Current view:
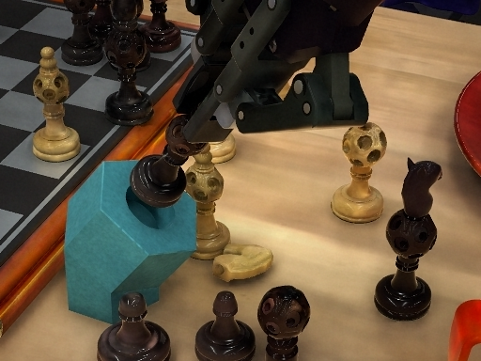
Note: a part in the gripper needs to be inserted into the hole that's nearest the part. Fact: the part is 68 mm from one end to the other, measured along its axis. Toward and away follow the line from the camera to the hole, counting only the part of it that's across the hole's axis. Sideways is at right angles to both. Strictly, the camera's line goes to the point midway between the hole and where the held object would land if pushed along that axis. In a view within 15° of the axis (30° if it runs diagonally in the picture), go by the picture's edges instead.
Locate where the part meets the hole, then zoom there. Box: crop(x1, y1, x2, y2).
crop(80, 90, 270, 280)
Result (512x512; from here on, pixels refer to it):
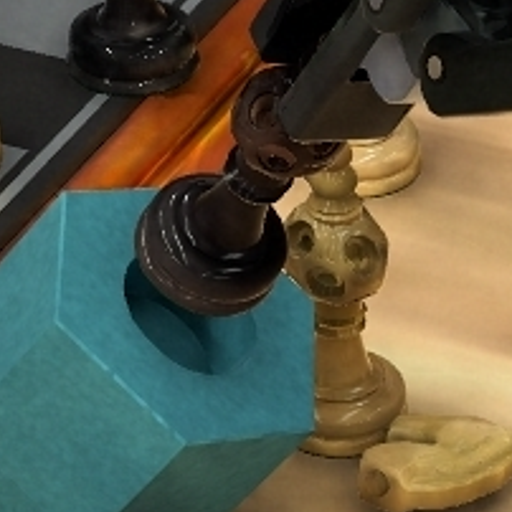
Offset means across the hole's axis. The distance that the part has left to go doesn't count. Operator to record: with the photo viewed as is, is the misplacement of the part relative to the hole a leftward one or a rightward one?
Leftward
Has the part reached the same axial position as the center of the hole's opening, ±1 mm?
No
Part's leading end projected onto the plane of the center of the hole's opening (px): (160, 302)
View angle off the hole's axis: 50 deg
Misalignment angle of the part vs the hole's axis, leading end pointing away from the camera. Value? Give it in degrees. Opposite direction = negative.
10
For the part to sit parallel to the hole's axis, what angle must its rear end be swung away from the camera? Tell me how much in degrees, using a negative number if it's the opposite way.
10
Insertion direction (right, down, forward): [-0.57, 0.57, 0.59]
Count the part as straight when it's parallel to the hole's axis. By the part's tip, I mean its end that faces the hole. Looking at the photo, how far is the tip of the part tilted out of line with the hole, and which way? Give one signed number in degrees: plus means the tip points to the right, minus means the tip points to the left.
7°
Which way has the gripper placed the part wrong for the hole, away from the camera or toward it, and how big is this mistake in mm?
Toward the camera, 4.4 mm.
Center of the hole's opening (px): (190, 310)
